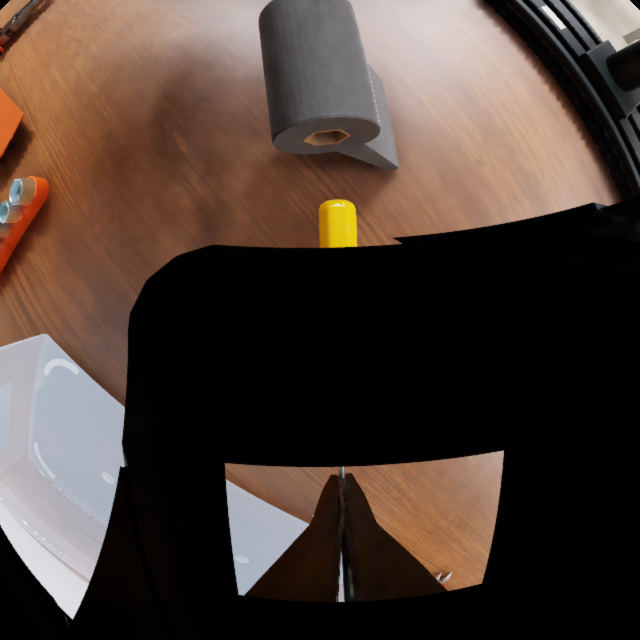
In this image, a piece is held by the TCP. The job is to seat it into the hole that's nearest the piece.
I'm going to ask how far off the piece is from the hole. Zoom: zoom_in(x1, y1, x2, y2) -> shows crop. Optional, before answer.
zoom_in(210, 80, 410, 280)
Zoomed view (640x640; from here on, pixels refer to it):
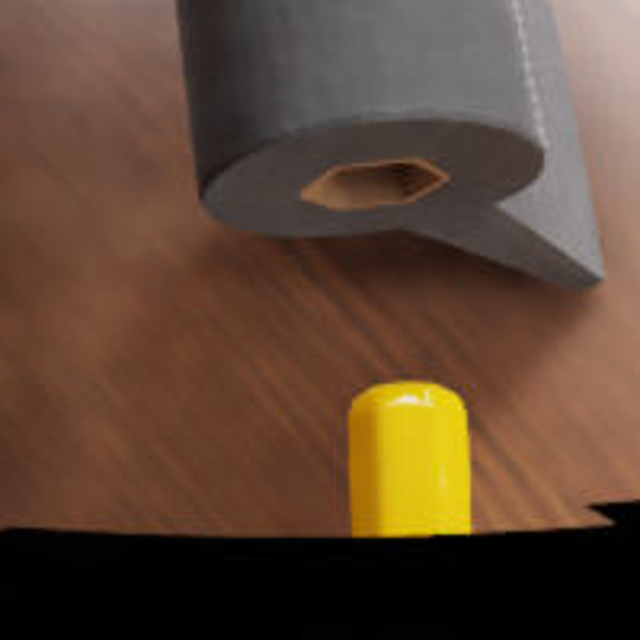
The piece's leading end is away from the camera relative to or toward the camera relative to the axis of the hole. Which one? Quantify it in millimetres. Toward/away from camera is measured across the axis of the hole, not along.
2.6 mm away
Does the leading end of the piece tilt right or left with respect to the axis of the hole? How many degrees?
5.5° right
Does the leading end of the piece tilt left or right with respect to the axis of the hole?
right
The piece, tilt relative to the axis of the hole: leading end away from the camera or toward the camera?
away
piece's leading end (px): (406, 385)
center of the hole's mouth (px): (374, 185)
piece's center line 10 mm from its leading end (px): (410, 501)
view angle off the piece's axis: 79.2°
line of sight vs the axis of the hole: 70.8°
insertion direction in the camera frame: [-0.13, -0.96, -0.25]
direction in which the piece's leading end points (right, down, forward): [-0.03, -0.98, -0.20]
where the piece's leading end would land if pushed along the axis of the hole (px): (378, 194)
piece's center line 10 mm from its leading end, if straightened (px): (421, 500)
